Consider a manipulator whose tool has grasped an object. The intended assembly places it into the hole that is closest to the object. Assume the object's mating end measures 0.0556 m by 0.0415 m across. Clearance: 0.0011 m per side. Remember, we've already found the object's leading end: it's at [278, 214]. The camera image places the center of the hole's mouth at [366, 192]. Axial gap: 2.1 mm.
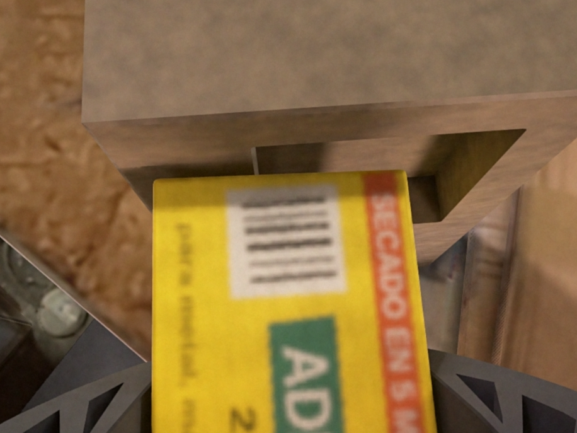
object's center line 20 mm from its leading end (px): [285, 312]
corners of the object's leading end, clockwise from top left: [152, 177], [404, 160], [360, 238], [195, 249]

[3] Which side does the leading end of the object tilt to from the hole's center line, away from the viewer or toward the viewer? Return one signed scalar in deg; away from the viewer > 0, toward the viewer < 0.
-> 0
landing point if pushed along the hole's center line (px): [277, 204]

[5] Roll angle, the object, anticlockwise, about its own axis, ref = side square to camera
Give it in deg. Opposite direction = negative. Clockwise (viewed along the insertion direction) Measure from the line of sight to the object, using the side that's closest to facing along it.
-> -1

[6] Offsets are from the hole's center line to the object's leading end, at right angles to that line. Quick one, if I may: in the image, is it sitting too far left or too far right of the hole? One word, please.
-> left

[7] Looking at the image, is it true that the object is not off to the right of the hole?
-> Yes
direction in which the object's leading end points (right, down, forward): [-0.07, -0.95, 0.30]

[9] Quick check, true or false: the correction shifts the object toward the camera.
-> True

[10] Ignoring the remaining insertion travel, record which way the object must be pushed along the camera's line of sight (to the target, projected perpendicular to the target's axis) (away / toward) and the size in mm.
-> Toward, 2.2 mm

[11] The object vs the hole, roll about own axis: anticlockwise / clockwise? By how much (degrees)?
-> 1 degree clockwise
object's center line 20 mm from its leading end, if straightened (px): [285, 312]
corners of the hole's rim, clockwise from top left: [250, 146], [528, 128], [440, 222], [263, 234]
